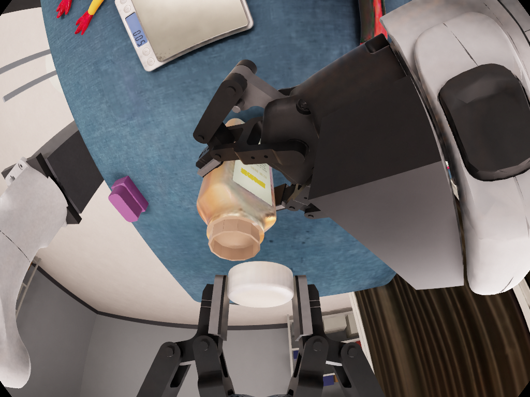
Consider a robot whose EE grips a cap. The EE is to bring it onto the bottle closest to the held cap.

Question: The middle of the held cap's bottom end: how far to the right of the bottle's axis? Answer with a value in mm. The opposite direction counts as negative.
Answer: 18
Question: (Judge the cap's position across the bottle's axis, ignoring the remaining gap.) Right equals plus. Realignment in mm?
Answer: -18 mm
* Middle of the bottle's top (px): (234, 247)
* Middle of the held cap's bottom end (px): (260, 275)
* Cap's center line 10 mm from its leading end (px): (260, 290)
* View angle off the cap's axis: 65°
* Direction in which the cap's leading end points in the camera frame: [-0.01, -0.70, 0.71]
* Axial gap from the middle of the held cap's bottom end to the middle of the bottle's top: 20 mm
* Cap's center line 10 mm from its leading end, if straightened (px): (260, 290)
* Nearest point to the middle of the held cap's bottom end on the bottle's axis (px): (232, 273)
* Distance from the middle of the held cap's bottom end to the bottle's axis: 18 mm
